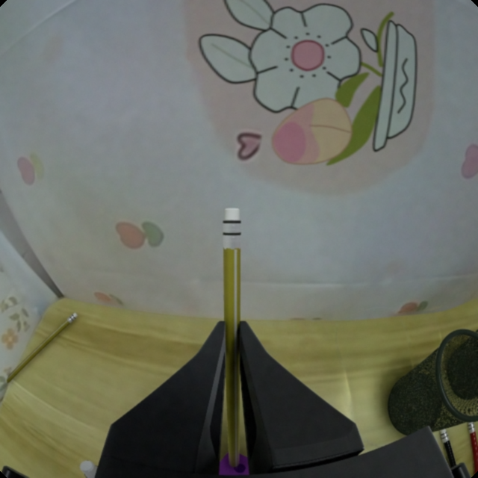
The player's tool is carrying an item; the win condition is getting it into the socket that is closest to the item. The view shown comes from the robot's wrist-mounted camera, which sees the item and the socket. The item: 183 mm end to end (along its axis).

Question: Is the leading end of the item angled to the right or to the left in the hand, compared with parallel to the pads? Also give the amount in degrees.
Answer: 0 degrees
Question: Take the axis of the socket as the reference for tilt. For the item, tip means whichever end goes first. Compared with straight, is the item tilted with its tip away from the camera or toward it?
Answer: It's tilted with its tip toward the camera.
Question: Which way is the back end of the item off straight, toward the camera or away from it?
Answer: Away from the camera, by 5°.
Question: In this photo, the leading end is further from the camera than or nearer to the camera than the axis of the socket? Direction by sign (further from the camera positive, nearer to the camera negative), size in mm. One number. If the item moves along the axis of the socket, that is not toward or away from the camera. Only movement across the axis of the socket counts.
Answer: +5
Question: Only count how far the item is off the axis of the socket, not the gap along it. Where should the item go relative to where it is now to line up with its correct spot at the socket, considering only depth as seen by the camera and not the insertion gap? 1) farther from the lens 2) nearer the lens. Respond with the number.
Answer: 2
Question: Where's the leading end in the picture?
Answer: x=234, y=463
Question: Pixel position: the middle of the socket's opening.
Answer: x=239, y=468
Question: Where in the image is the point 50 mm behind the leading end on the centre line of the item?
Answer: x=233, y=428
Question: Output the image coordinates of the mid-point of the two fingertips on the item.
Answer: x=232, y=330
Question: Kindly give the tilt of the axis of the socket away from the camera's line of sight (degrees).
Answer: 23 degrees
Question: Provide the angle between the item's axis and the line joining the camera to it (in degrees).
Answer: 29 degrees
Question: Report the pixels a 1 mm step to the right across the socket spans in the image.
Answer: 1.3
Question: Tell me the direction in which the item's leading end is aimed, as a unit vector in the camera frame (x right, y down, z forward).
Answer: [0.00, 1.00, 0.08]
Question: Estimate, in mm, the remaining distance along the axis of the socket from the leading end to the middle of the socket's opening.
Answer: 0 mm
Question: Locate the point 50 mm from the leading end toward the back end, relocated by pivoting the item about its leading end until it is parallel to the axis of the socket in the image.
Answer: x=233, y=433
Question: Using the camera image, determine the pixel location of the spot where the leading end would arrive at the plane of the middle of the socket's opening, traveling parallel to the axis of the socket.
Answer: x=234, y=463
